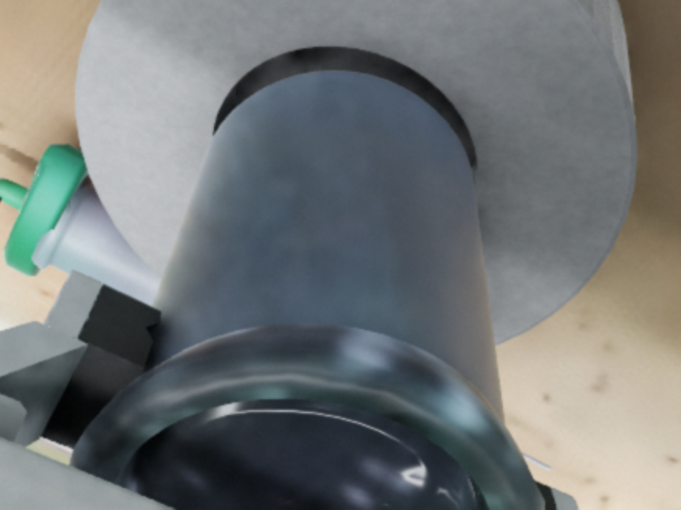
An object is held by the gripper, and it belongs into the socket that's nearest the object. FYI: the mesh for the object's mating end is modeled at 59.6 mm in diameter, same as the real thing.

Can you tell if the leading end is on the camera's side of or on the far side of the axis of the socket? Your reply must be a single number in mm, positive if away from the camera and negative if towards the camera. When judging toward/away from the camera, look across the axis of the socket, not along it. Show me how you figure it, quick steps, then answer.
Leading end at [337, 188], socket at [341, 167]
Gap along the axis ≈ 6.0 mm
Pushed straight in, it lands at [342, 173]
Its miss has a component of 5.4 px away from the camera
Scale that way ≈ 3.57 px/mm
Offset = 5.4 / 3.57 = 1.5 mm
Answer: 1.5
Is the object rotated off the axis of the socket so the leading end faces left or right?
Left
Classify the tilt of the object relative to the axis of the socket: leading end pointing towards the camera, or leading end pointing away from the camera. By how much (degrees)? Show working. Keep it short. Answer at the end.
If it were straight, the object would be seen about 37° from end-on
It's seen about 31° from end-on
Its rear end leans 37 - 31 = 6° towards the camera, so its leading end points away from the camera
Answer: Away, 6 degrees
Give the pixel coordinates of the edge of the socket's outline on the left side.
[213, 126]
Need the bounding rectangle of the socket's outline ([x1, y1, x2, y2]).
[211, 46, 477, 270]
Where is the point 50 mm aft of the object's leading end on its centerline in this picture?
[321, 332]
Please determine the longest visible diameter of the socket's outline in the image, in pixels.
270 px
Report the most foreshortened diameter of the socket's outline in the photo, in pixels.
218 px
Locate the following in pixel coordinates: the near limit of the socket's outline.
[378, 53]
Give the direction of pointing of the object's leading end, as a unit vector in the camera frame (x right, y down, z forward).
[0.07, -0.53, 0.84]
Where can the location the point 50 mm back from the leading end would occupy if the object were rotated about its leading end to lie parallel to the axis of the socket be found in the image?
[286, 347]
